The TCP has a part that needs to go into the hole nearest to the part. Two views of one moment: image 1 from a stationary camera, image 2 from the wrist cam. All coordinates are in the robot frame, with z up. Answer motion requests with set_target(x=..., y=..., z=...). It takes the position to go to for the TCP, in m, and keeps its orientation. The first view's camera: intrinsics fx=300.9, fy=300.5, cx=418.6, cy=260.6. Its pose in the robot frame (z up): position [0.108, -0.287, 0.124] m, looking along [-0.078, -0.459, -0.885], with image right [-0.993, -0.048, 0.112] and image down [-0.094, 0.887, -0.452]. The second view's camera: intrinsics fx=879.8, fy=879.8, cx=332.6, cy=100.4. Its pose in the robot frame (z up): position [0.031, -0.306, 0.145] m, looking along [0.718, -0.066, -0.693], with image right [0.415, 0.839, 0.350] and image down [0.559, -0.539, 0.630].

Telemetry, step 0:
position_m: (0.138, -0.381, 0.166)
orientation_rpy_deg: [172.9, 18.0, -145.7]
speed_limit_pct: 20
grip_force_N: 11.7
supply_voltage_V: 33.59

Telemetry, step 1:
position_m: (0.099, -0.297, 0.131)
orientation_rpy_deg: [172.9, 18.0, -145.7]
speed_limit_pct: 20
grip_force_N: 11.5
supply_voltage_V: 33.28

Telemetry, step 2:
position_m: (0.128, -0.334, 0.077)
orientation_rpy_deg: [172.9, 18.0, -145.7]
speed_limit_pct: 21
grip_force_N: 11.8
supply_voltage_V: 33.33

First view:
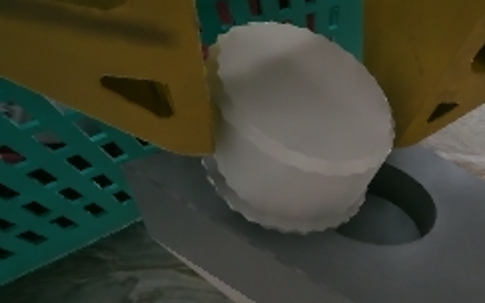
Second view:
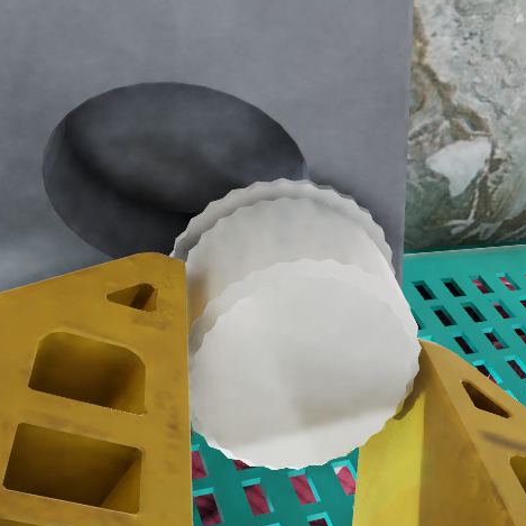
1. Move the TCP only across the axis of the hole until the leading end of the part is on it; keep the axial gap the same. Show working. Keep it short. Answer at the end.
Now at (0.128, -0.334, 0.077)
Move by (-0.017, -0.006, -0.005)
x: 0.128 - 0.017 = 0.111
y: -0.334 - 0.006 = -0.340
z: 0.077 - 0.005 = 0.072
Final answer: set_target(x=0.111, y=-0.340, z=0.072)
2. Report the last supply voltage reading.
33.33 V
